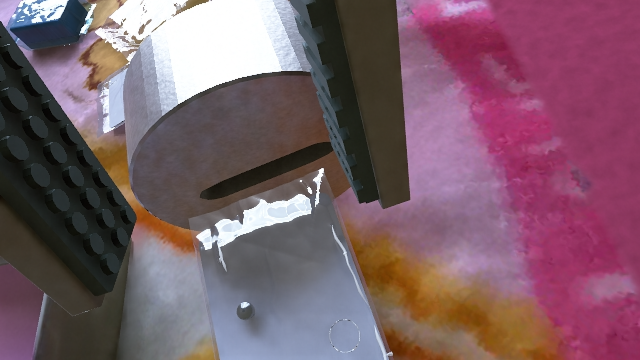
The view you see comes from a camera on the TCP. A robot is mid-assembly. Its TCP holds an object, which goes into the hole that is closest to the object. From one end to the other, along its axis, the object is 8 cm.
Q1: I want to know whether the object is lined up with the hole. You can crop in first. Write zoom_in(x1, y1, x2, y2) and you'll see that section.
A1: zoom_in(120, 30, 440, 350)
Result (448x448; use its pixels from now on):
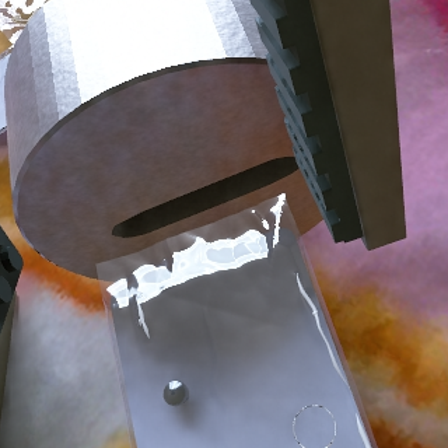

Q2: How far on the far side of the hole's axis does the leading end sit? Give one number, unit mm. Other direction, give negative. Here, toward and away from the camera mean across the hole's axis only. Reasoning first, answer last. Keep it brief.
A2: Leading end at (189, 228), hole at (206, 198)
Gap along the axis ≈ 5.4 mm
Pushed straight in, it lands at (183, 205)
Its miss has a component of 0.8 px to the far side
Scale that way ≈ 2.88 px/mm
Offset = 0.8 / 2.88 = 0.3 mm
So: 0.3

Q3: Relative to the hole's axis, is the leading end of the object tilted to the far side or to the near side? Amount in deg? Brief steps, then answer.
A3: If it were straight, the object would be seen about 59° from end-on
It's seen about 64° from end-on
Its back end leans 64 - 59 = 5° to the far side, so its leading end points to the near side
So: 5° to the near side

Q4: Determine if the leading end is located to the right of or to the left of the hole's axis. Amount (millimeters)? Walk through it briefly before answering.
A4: Leading end at (189, 228), hole at (206, 198)
Gap along the axis ≈ 5.4 mm
Pushed straight in, it lands at (183, 205)
Its miss has a component of 24.5 px left
Scale that way ≈ 5.23 px/mm
Offset = 24.5 / 5.23 = 4.7 mm
So: 4.7 mm left

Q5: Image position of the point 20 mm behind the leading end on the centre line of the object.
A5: (216, 330)

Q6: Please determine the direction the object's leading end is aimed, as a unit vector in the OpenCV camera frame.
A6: [-0.30, -0.86, 0.42]

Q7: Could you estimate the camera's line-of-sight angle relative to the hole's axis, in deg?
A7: 56

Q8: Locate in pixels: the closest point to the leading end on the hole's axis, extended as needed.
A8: (213, 221)

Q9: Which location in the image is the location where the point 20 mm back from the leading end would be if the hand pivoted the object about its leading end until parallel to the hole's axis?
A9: (216, 326)
